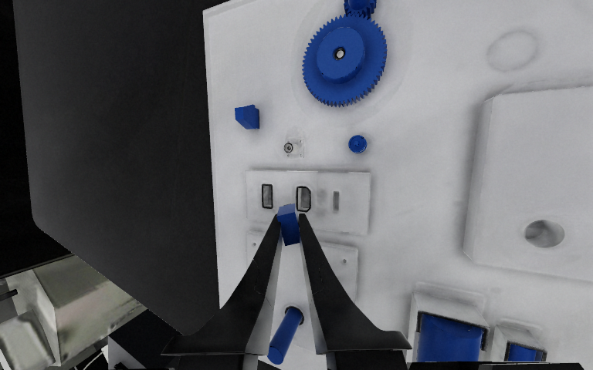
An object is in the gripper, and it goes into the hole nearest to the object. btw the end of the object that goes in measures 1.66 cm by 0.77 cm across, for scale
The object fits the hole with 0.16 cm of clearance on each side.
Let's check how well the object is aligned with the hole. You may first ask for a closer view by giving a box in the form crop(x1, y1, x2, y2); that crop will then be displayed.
crop(240, 150, 340, 250)
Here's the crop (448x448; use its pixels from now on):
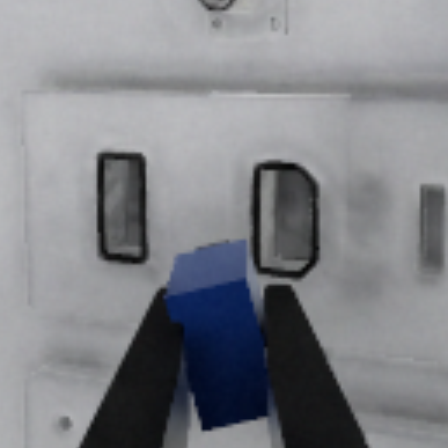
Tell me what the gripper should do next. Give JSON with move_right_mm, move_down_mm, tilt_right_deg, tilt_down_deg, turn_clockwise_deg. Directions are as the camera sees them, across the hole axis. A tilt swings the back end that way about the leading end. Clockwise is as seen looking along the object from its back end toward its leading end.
{"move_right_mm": 0.8, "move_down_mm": -6.4, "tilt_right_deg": -21, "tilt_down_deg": -5, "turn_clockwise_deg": 13}
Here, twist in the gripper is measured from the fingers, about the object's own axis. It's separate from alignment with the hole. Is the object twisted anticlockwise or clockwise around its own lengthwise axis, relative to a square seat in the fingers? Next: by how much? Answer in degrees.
12.5° anticlockwise
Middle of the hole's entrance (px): x=284, y=220
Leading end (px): x=228, y=287
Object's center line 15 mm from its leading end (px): x=226, y=322
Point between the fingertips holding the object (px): x=220, y=302
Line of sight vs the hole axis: 22.4°
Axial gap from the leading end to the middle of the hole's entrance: 26.5 mm
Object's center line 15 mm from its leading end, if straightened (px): x=190, y=313
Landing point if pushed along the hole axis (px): x=280, y=252
